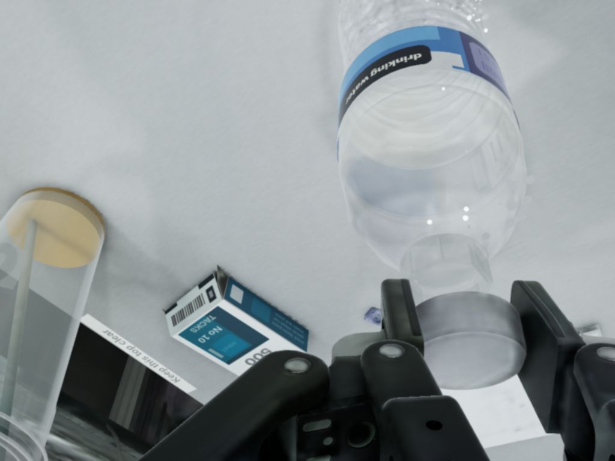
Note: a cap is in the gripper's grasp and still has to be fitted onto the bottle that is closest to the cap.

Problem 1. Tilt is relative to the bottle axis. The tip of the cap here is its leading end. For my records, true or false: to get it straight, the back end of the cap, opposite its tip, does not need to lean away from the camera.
True
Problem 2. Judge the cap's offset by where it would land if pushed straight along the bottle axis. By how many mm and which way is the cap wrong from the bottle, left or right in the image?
2.0 mm right
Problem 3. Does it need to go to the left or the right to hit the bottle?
left
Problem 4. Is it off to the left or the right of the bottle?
right
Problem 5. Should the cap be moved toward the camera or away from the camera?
toward the camera
